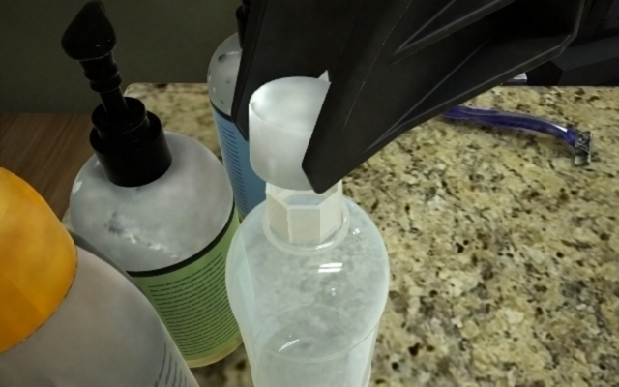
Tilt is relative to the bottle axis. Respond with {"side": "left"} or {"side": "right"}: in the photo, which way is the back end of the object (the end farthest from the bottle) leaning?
{"side": "right"}
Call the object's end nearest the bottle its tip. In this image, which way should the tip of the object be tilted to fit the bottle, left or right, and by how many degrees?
Right, 4 degrees
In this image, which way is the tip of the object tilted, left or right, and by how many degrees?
Left, 4 degrees
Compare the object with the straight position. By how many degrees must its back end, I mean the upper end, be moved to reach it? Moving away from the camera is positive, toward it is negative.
-8°
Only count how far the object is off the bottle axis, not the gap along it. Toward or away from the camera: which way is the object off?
Away from the camera
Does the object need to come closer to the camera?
Yes.
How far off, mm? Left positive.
1.0 mm
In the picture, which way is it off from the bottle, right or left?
left
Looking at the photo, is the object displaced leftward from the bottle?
Yes
